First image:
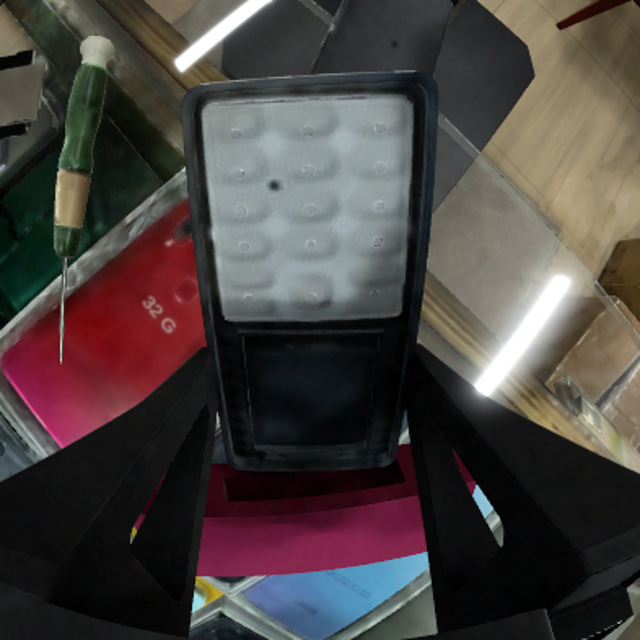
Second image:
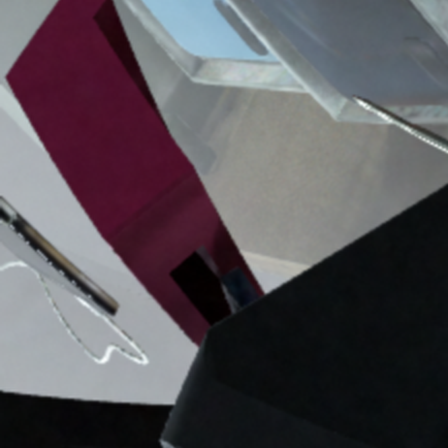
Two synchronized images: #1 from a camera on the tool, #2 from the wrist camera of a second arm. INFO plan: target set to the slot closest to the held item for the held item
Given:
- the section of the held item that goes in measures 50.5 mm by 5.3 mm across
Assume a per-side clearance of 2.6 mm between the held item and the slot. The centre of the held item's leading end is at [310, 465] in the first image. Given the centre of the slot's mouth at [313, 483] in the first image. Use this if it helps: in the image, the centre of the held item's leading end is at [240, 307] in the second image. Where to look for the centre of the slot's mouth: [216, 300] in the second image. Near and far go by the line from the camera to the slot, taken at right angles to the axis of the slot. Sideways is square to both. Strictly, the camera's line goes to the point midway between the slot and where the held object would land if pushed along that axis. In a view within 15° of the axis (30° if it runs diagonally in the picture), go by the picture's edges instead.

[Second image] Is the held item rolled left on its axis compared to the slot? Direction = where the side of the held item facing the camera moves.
No
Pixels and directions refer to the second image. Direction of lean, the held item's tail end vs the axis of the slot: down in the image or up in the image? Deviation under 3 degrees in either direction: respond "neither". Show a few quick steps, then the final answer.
Leading end at [240, 307]
10 mm back along its center line: [266, 344]
If it were straight, that would be at [269, 341]
The difference has a component of 4.6 px down in the image
At about 3.92 px/mm, that's 4.6 / 3.92 = 1.2 mm
Its tail end leans asin(1.2 / 10) = 7° that way, so its leading end points up in the image
Final answer: Down
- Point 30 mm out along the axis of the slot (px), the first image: [311, 416]
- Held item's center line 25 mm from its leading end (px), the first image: [310, 414]
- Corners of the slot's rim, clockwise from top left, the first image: [223, 477], [397, 459], [406, 481], [222, 501]
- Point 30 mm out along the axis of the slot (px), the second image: [306, 401]
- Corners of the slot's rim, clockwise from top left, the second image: [168, 273], [202, 244], [255, 321], [228, 346]
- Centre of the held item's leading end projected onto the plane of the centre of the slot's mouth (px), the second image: [226, 291]
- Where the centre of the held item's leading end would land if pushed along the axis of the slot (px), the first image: [311, 475]
